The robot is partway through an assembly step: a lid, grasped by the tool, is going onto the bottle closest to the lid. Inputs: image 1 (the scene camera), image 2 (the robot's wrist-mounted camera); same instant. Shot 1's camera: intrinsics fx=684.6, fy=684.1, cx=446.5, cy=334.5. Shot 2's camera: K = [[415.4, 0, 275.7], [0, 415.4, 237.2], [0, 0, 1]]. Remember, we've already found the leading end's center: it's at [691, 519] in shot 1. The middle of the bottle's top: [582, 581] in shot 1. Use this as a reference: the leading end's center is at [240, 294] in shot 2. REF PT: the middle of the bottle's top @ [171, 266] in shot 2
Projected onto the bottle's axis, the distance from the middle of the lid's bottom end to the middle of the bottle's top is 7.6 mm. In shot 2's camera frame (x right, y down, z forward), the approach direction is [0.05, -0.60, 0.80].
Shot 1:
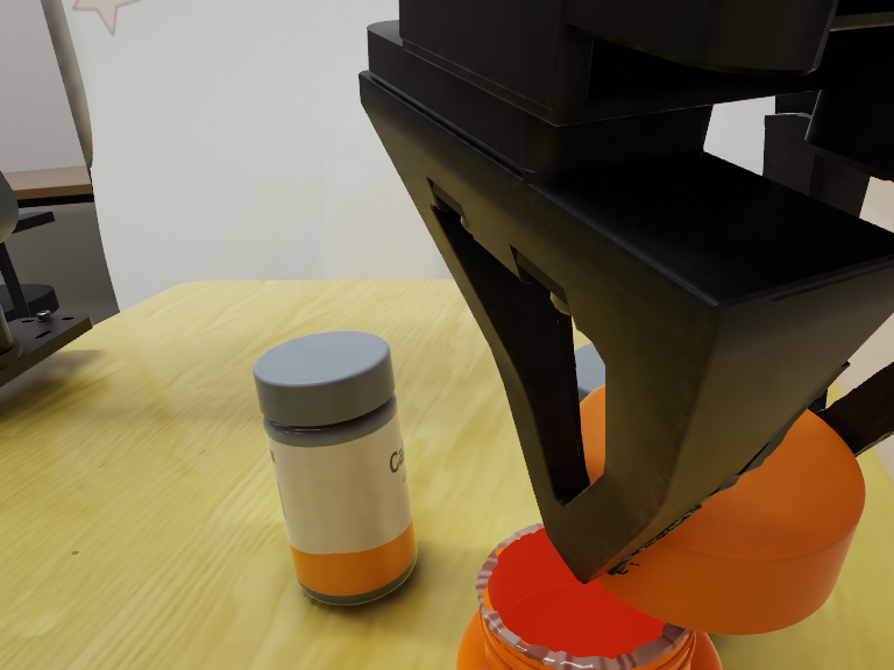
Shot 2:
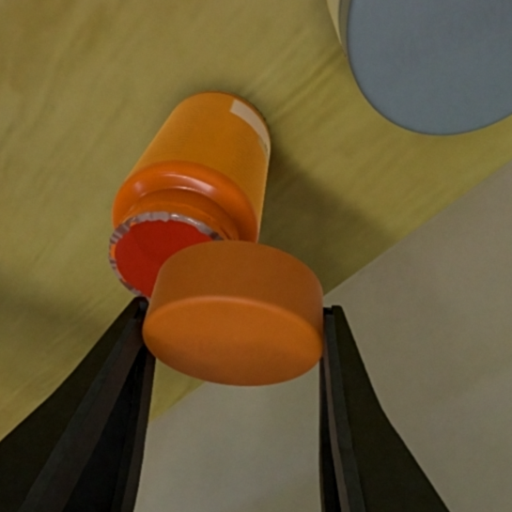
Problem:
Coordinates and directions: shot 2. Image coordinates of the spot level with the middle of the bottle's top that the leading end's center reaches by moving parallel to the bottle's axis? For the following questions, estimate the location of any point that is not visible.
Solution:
[243, 277]

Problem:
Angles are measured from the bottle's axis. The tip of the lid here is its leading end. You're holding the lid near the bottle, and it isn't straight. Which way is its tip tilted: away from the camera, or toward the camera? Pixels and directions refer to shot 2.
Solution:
toward

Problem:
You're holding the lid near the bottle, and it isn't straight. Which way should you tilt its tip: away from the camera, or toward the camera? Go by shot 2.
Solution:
away

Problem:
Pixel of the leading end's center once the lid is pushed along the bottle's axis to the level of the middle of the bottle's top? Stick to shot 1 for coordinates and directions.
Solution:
[690, 551]

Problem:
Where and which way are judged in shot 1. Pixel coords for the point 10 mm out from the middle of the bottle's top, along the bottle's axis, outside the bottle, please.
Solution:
[581, 538]

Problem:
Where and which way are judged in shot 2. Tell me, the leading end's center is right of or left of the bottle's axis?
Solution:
Right

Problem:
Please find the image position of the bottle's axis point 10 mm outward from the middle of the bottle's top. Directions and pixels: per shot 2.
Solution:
[163, 288]

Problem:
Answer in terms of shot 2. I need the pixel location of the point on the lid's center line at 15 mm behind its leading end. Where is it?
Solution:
[234, 338]

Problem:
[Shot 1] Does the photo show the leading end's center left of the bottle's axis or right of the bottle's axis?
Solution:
Right

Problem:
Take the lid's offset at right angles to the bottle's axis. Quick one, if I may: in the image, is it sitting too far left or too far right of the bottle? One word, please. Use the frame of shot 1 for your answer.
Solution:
right

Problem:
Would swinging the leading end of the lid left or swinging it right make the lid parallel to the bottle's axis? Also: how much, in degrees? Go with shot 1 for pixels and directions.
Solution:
Right, 6°

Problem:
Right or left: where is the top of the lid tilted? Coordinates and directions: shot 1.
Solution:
right

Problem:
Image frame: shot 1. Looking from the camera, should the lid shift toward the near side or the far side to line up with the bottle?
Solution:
Near side

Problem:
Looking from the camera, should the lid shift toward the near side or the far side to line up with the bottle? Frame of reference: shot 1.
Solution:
Near side
